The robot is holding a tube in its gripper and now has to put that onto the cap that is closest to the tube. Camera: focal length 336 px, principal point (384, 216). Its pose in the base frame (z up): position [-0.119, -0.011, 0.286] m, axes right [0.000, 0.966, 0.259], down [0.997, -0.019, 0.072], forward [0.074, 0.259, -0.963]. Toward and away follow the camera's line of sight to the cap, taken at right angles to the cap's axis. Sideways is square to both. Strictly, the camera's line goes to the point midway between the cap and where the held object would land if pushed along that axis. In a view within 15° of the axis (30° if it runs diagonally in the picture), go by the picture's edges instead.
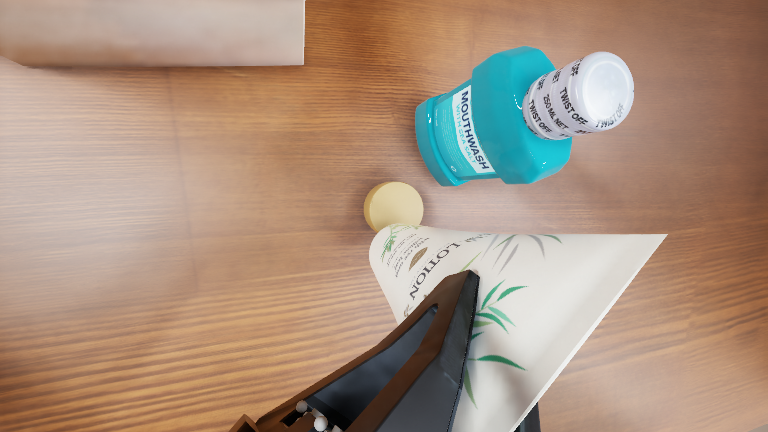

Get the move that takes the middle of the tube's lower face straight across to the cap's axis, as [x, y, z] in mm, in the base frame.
[-33.3, 2.8, 0.0]

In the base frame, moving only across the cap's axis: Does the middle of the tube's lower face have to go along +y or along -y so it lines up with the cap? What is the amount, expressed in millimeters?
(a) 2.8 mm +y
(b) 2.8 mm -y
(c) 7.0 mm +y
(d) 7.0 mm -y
a

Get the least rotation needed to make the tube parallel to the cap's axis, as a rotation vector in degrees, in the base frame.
[-6, 3, 0]

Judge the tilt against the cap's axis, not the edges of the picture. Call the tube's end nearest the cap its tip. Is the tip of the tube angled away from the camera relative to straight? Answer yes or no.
yes

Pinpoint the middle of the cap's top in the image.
(397, 210)

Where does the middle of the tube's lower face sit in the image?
(399, 254)

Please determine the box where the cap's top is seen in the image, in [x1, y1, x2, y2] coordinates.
[369, 181, 423, 238]

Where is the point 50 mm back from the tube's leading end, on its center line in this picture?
(416, 264)

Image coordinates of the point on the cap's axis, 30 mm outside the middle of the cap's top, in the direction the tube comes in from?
(409, 212)

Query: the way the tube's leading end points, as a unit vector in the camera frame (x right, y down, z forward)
[-0.16, -0.02, 0.99]

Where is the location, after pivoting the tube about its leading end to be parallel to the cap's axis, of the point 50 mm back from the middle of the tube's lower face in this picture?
(423, 268)

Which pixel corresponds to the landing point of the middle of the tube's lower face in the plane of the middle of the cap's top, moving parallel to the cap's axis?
(393, 250)

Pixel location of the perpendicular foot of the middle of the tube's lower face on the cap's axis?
(403, 211)
